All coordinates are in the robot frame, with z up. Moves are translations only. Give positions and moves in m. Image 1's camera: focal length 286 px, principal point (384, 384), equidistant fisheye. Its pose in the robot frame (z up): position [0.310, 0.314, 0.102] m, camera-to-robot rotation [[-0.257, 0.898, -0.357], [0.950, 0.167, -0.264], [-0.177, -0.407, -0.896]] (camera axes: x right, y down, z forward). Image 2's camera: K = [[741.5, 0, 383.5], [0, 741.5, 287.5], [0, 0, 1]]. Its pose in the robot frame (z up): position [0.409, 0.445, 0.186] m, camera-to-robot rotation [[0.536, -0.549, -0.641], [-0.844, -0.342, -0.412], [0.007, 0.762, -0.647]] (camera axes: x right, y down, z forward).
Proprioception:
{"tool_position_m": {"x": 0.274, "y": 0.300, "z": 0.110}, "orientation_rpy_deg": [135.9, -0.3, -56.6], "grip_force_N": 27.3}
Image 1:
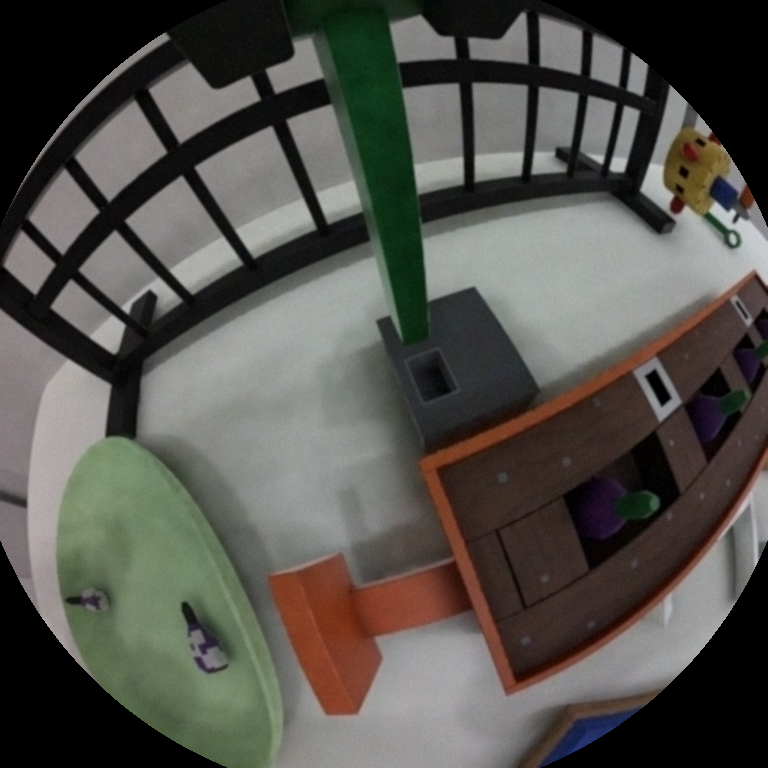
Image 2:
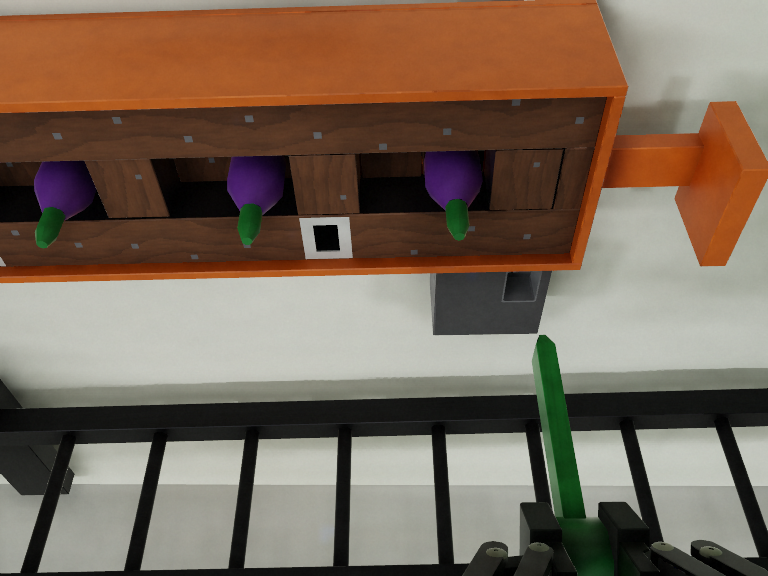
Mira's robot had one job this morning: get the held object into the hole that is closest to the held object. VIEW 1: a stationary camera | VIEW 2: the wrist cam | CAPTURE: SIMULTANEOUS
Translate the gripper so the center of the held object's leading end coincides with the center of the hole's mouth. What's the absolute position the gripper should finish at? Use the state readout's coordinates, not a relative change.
{"x": 0.273, "y": 0.304, "z": 0.089}
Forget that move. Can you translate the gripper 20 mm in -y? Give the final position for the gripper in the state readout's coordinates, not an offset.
{"x": 0.274, "y": 0.280, "z": 0.110}
